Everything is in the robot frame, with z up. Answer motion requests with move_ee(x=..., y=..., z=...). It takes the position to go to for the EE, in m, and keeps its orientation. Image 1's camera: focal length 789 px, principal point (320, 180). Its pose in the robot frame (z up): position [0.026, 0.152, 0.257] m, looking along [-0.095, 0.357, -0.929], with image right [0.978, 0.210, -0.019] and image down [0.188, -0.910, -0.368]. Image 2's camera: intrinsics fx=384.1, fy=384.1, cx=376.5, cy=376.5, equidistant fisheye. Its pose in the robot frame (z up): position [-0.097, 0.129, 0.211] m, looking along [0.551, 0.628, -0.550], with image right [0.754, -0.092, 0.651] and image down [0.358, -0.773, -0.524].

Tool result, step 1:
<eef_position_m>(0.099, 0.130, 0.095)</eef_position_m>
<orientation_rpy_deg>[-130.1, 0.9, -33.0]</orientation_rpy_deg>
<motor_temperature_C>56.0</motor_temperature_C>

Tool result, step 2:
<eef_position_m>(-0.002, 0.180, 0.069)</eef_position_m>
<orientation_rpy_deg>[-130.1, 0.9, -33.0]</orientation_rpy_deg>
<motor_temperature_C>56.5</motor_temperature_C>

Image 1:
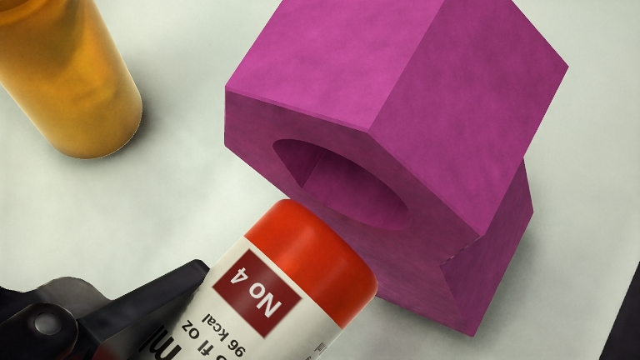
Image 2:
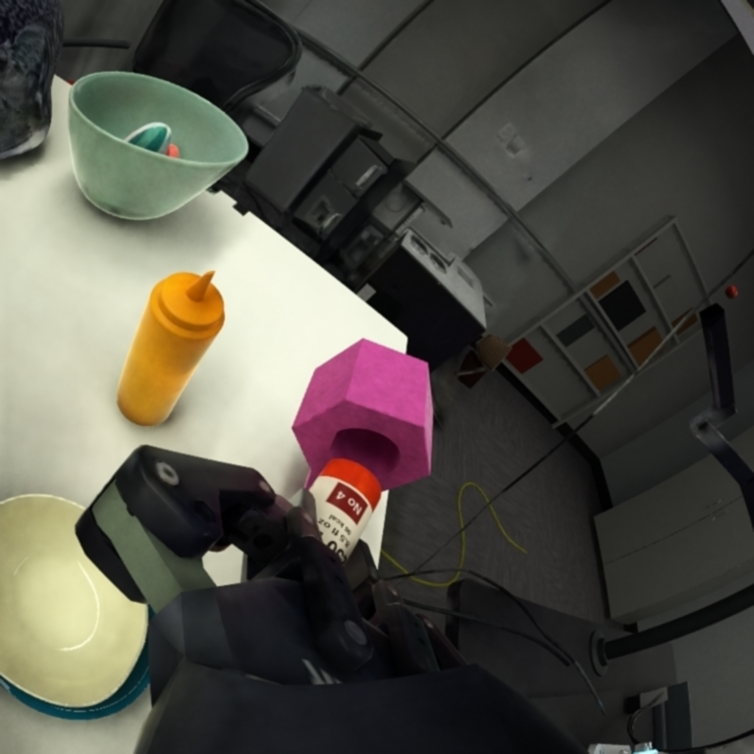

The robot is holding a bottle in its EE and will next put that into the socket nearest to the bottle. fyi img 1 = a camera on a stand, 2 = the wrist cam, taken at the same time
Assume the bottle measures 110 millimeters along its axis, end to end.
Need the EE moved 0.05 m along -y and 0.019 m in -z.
move_ee(x=-0.002, y=0.130, z=0.050)
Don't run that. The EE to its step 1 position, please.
move_ee(x=0.099, y=0.130, z=0.095)
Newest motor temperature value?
56.5 C
